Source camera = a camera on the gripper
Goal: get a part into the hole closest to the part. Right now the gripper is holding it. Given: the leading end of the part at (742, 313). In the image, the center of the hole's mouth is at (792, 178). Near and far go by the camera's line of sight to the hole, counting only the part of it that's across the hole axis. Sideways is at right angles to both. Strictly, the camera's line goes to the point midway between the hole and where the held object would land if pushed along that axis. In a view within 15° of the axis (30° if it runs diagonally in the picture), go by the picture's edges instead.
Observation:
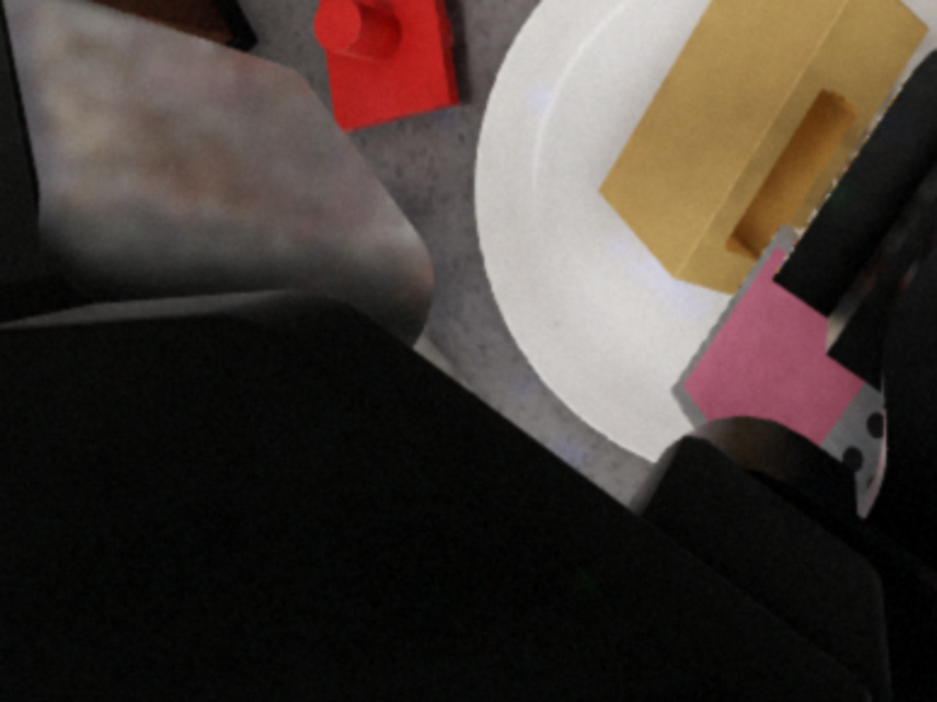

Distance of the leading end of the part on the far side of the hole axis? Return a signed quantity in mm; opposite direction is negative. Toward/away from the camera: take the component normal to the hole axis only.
-4.9

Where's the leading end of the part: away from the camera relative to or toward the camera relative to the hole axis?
Toward

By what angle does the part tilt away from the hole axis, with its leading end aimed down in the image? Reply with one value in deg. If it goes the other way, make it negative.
-1
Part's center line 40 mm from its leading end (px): (848, 431)
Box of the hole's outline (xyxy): [721, 84, 860, 263]
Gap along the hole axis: 21.9 mm
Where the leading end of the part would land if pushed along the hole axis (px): (698, 265)
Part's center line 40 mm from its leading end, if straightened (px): (850, 428)
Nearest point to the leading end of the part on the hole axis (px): (844, 216)
